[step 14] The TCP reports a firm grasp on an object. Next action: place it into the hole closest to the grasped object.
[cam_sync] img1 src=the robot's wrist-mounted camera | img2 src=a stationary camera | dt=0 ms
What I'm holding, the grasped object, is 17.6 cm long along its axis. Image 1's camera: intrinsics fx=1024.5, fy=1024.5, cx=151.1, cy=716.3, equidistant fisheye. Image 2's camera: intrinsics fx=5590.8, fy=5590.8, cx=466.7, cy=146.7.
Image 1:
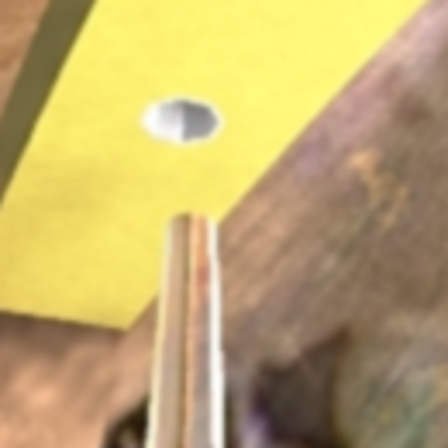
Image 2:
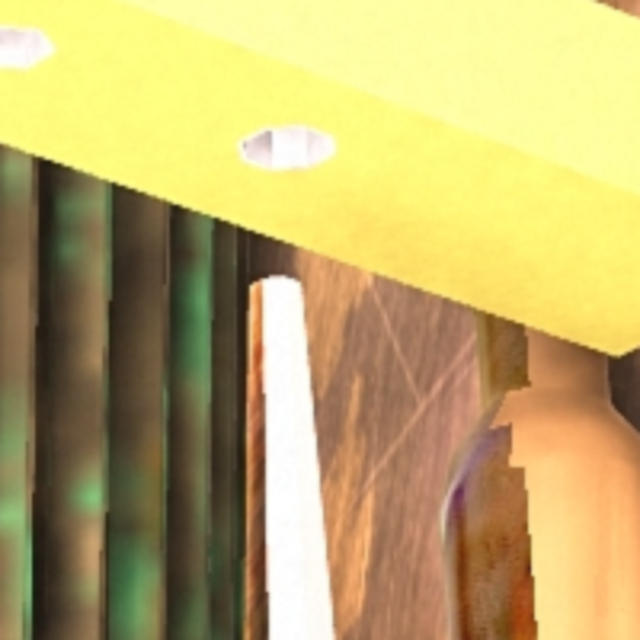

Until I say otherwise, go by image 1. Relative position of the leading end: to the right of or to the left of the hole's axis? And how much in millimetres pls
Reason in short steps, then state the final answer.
Leading end at (191, 224), hole at (182, 121)
Gap along the axis ≈ 18.2 mm
Pushed straight in, it lands at (193, 110)
Its miss has a component of 11.5 px to the right
Scale that way ≈ 7.66 px/mm
Offset = 11.5 / 7.66 = 1.5 mm
Answer: 1.5 mm right
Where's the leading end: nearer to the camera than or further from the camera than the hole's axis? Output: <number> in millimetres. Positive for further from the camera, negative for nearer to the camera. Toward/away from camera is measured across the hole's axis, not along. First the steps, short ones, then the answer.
Image 1: leading end at (191, 224), hole at (182, 121)
Image 2: leading end at (275, 288), hole at (287, 148)
Let g be the gap along the axis, d the offset away from image 1's camera, and s the offset to the right in image 1
s ≈ 1.5 mm
In image 1 it looks 13.1 mm out along the axis: 0.8 g + 0.6 d = 13.1
In image 2 it looks -1.8 mm across the axis (right is positive): 0.93 d + 0.36 s = -1.8
Solving: g = 18.3 mm, d = -2.5 mm
Answer: -2.5
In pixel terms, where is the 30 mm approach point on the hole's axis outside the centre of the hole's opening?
(176, 316)
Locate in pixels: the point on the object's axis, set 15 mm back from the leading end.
(188, 331)
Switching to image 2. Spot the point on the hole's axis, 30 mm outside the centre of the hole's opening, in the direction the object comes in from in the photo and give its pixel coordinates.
(296, 395)
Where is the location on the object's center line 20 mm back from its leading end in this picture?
(282, 457)
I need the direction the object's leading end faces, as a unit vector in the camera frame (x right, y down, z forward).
[-0.05, -0.89, 0.45]
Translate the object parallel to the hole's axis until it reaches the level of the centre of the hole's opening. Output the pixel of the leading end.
(270, 139)
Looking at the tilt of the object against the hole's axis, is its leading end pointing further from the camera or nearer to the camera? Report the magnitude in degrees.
0 degrees
